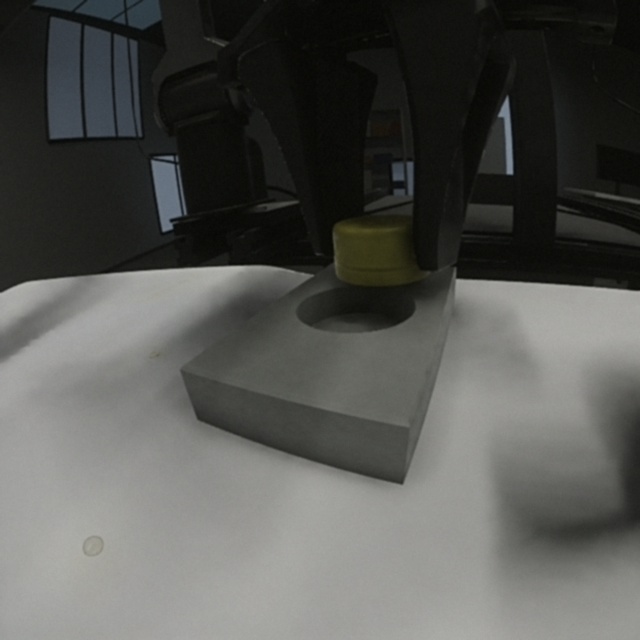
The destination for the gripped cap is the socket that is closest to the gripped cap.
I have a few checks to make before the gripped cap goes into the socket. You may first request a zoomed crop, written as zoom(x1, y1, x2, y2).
zoom(280, 160, 520, 400)
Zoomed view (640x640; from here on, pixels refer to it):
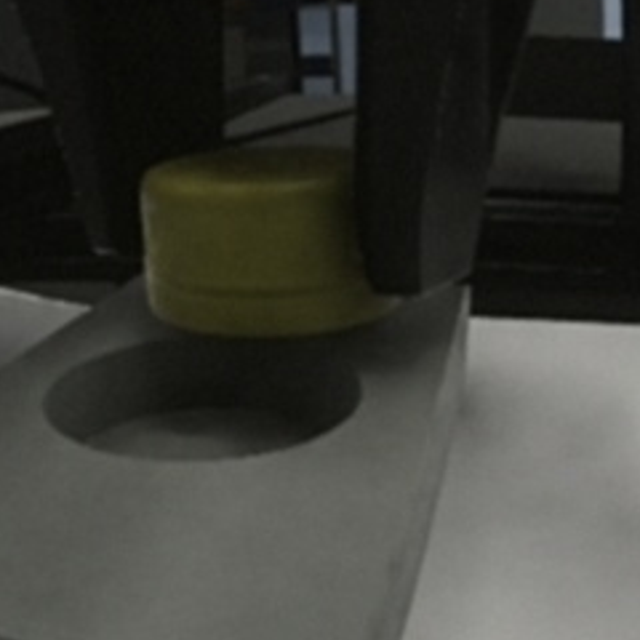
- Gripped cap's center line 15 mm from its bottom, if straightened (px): (271, 173)
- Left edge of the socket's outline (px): (45, 393)
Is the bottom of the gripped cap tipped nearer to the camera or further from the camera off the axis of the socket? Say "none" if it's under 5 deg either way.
none
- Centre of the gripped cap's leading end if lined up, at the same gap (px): (199, 343)
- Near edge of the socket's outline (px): (195, 461)
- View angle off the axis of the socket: 68 deg
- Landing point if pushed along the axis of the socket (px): (276, 333)
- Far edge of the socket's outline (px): (206, 336)
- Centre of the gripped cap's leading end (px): (275, 293)
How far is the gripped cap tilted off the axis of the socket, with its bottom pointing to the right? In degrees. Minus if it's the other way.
+1
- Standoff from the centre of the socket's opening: 5.2 mm
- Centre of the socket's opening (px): (201, 388)
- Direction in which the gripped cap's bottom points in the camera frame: [0.12, 0.90, 0.42]
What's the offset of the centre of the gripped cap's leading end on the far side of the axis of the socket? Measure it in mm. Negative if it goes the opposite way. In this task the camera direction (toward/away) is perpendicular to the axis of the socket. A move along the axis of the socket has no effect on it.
+17.3
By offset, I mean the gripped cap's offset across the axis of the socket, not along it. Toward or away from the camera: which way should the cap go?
Toward the camera
